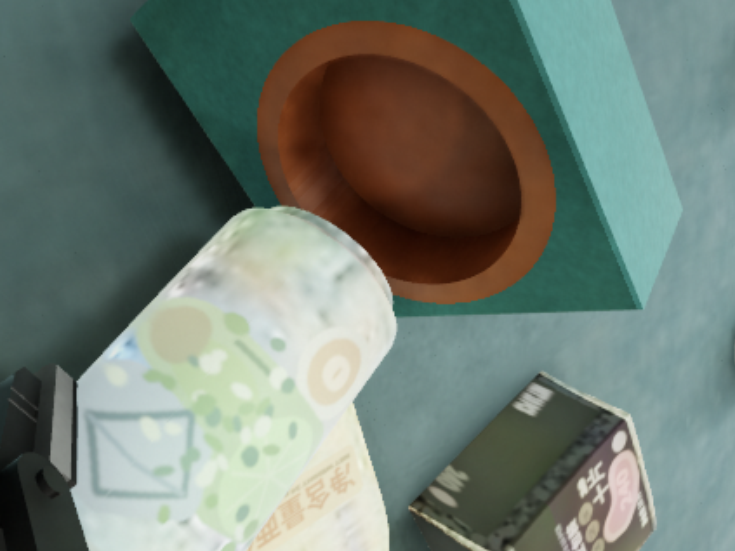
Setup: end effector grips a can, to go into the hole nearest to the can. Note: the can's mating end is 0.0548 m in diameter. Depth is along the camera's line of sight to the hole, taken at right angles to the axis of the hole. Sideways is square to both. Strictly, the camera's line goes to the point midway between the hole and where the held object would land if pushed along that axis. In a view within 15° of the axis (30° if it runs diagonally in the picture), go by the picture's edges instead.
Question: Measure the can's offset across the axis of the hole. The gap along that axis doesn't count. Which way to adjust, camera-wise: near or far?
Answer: Near.
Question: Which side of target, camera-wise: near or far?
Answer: Far.
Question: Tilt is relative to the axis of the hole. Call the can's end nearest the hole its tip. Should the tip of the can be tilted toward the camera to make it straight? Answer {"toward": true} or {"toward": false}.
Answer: {"toward": false}
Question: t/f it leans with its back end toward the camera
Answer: false
